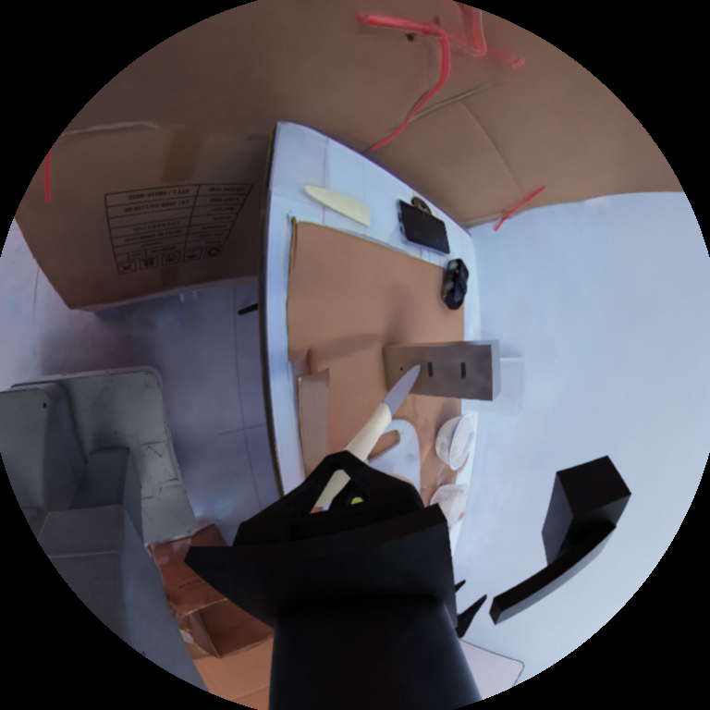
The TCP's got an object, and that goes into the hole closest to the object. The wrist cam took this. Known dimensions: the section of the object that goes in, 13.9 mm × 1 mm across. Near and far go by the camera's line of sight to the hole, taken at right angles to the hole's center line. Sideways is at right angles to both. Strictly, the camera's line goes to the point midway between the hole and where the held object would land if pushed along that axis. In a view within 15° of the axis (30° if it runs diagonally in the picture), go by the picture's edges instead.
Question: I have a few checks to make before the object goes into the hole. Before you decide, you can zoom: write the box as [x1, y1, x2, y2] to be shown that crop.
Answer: [360, 310, 460, 410]
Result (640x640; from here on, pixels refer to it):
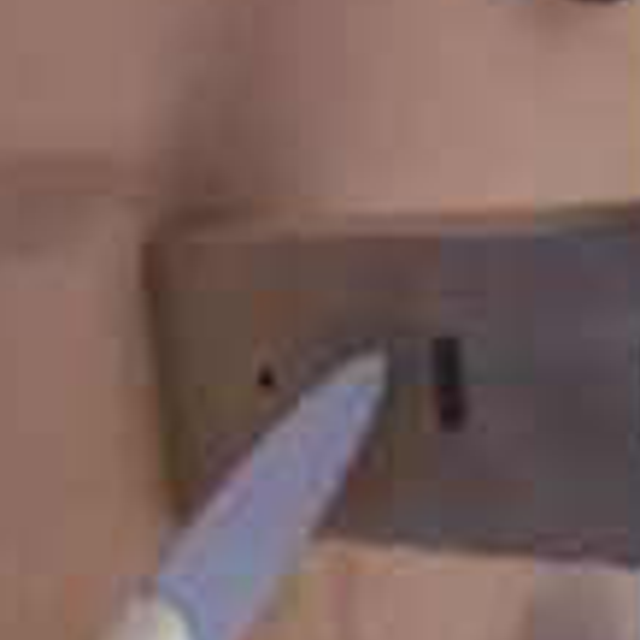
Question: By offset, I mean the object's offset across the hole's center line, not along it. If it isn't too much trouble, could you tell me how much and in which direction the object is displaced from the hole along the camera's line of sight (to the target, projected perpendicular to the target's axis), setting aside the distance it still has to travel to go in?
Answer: 5.3 mm away from the camera
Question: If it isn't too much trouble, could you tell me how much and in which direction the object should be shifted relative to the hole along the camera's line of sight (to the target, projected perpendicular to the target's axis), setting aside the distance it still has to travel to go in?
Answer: 5.3 mm toward the camera
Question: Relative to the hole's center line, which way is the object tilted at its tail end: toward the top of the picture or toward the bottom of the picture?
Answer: Down
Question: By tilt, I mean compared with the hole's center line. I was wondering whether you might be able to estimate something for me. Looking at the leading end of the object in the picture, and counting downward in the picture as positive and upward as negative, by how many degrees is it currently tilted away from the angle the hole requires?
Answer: -14°
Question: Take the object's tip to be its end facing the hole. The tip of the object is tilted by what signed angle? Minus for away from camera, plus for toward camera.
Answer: -9°
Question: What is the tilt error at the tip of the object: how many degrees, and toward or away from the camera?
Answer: 9° away from the camera
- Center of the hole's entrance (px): [449, 386]
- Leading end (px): [383, 359]
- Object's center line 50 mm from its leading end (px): [294, 481]
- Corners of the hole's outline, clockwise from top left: [431, 335], [458, 336], [467, 436], [440, 435]
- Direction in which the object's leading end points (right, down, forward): [0.49, -0.34, 0.80]
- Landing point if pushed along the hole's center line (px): [406, 348]
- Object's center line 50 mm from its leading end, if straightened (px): [219, 429]
